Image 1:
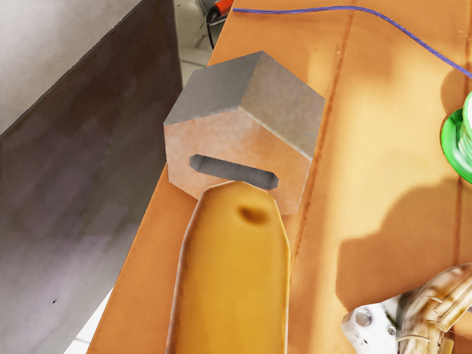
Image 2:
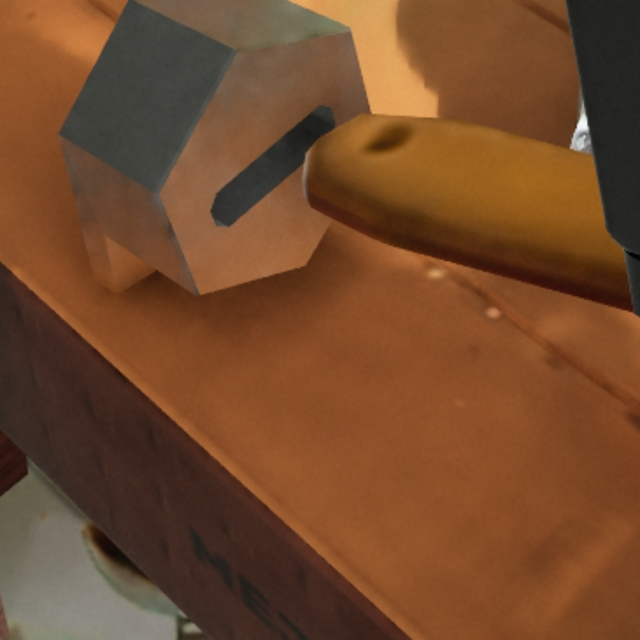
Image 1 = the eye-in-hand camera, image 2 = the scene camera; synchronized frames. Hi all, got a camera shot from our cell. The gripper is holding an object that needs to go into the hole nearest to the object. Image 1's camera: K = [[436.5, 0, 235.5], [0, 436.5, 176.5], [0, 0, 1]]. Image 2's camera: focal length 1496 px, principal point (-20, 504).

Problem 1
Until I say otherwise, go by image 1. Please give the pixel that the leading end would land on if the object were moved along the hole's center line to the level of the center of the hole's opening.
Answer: (251, 168)

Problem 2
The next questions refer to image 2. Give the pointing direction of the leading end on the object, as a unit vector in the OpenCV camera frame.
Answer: [-0.64, -0.41, 0.65]

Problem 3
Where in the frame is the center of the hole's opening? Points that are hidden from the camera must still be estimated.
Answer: (273, 166)

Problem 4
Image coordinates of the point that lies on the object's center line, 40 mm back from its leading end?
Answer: (541, 217)

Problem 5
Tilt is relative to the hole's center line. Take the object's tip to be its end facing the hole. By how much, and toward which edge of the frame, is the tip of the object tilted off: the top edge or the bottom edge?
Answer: 8° toward the bottom edge

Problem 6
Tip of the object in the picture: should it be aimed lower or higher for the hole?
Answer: higher

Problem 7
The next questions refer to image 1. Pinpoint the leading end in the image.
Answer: (245, 185)

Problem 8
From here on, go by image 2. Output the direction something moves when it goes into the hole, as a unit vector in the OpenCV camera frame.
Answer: [-0.54, -0.52, 0.67]

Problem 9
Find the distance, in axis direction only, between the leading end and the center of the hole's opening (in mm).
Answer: 6.6 mm

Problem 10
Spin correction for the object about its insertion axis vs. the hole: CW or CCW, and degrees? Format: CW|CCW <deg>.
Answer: CCW 10

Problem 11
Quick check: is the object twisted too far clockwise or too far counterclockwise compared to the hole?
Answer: clockwise

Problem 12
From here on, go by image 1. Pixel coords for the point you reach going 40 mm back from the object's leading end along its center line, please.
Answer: (227, 325)

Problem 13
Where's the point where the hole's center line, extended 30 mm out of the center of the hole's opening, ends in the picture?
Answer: (200, 257)

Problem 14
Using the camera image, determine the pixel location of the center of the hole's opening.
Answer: (233, 172)

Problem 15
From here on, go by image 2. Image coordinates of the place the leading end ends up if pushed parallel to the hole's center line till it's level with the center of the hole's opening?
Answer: (292, 131)

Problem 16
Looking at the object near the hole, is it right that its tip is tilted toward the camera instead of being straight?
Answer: Yes

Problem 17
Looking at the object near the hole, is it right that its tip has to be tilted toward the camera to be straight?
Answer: No

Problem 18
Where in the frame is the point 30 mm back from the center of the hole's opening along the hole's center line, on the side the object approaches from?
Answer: (406, 239)

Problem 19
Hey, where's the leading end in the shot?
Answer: (320, 146)
